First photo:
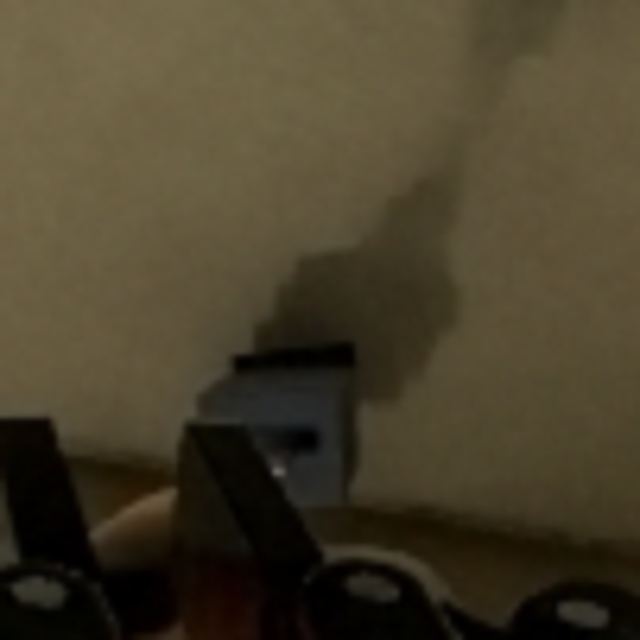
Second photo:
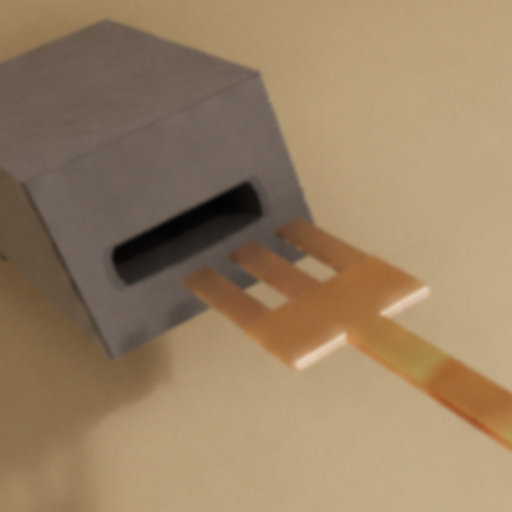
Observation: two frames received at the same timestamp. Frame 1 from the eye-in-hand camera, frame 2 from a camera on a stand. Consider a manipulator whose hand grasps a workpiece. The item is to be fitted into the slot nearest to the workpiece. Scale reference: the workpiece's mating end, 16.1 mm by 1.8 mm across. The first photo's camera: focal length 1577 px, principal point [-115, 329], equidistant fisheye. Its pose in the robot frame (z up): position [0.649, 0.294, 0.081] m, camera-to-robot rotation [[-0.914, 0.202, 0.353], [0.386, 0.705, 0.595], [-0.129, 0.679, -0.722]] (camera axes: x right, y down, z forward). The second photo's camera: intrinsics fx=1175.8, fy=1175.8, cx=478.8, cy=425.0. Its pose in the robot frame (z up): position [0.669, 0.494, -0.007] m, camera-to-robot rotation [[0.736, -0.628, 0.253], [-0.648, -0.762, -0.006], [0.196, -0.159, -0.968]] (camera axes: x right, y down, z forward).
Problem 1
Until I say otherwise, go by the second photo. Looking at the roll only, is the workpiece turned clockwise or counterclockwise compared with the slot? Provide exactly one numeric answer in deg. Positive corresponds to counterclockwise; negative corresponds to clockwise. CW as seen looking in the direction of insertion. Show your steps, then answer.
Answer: Across its leading end, its midline runs from [181, 282] to [299, 219]
Matched to the slot, that would run from [181, 282] to [299, 219]
So it's rolled about 0°
Final answer: 0
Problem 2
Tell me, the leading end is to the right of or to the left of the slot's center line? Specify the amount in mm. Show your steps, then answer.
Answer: Leading end at [241, 250], slot at [189, 233]
Gap along the axis ≈ 13.1 mm
Pushed straight in, it lands at [195, 221]
Its miss has a component of 7.7 px right
Scale that way ≈ 8.06 px/mm
Offset = 7.7 / 8.06 = 1.0 mm
Final answer: 1.0 mm right
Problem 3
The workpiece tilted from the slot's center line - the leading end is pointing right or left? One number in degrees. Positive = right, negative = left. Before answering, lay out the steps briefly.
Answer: Leading end at [241, 250]
30 mm back along its center line: [382, 333]
If it were straight, that would be at [377, 335]
The difference has a component of 4.5 px right
At about 9.66 px/mm, that's 4.5 / 9.66 = 0.5 mm
Its rear end leans asin(0.5 / 30) = 1° that way, so its leading end points left
Final answer: -1
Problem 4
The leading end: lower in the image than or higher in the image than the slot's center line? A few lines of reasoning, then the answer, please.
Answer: Leading end at [241, 250], slot at [189, 233]
Gap along the axis ≈ 13.1 mm
Pushed straight in, it lands at [195, 221]
Its miss has a component of 10.7 px toward the top of the picture
Scale that way ≈ 8.17 px/mm
Offset = 10.7 / 8.17 = 1.3 mm
Final answer: higher
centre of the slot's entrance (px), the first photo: [272, 440]
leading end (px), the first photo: [259, 454]
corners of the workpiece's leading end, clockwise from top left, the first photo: [221, 451], [296, 450], [296, 456], [222, 457]
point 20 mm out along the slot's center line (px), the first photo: [261, 454]
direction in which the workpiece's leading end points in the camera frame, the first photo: [0.36, -0.06, 0.93]
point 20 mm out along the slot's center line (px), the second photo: [261, 280]
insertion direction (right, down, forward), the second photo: [-0.57, -0.37, 0.74]
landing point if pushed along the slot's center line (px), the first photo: [266, 445]
